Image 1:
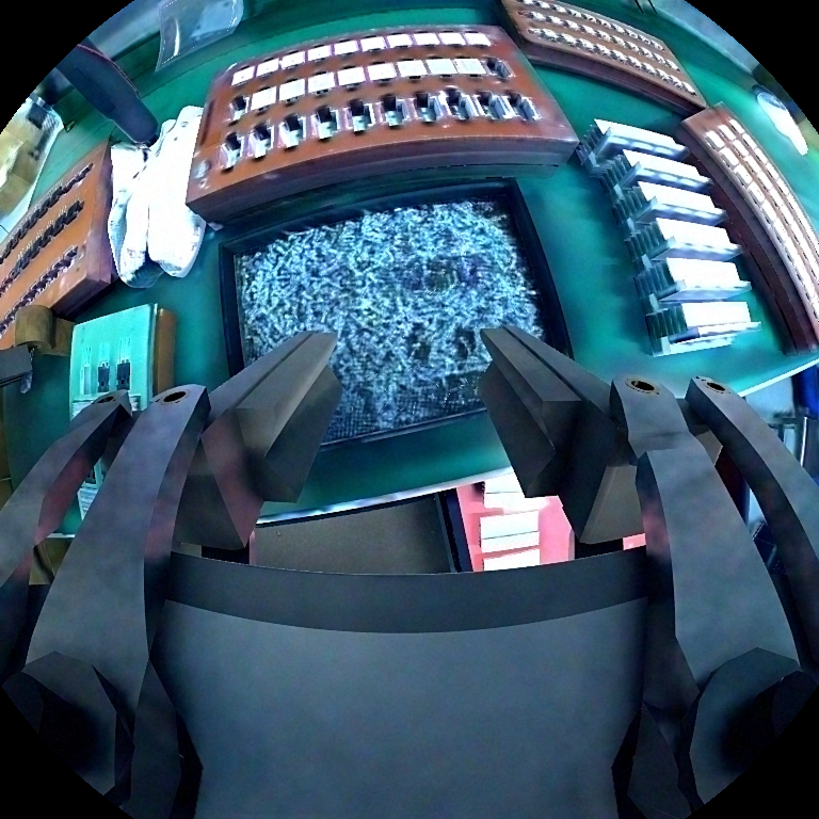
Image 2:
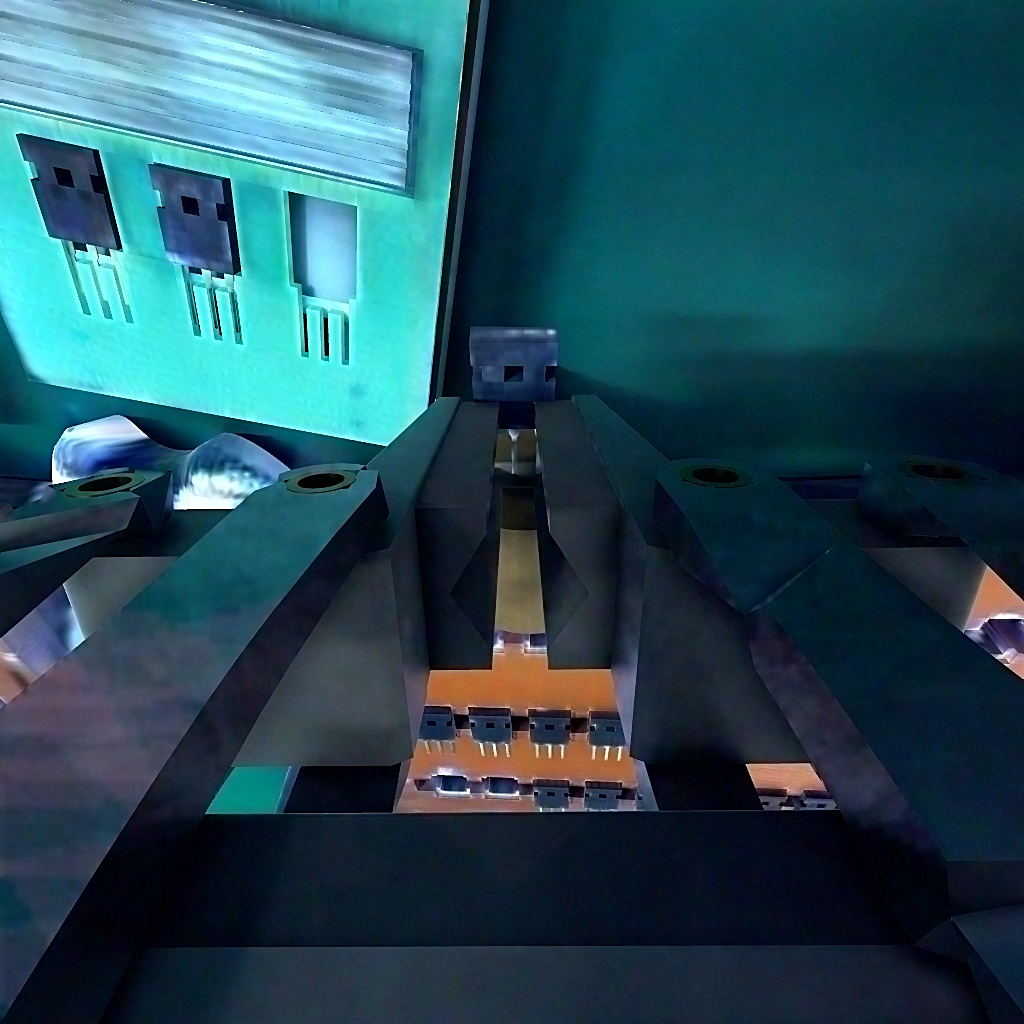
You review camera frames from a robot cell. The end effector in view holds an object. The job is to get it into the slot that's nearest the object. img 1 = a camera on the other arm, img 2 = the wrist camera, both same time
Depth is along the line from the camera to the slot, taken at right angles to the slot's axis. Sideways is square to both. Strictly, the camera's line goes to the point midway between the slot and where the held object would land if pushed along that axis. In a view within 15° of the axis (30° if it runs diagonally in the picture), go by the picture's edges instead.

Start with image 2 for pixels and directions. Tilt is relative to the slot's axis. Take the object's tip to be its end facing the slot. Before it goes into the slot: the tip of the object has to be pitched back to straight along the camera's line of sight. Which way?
Toward the lens
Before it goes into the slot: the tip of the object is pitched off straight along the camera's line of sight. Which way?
Away from the lens
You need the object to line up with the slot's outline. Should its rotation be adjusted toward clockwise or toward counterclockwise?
It should be adjusted toward clockwise.
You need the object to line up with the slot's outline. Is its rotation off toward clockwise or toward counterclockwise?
It's off toward counterclockwise.
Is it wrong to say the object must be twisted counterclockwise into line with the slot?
Yes
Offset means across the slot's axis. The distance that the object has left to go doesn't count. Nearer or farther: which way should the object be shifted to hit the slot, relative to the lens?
Farther
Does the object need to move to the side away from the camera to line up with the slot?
Yes
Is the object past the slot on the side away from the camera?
No
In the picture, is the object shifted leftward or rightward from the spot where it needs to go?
It's shifted leftward.
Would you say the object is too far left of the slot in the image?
Yes
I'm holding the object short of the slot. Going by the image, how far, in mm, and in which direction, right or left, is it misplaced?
3.0 mm, left
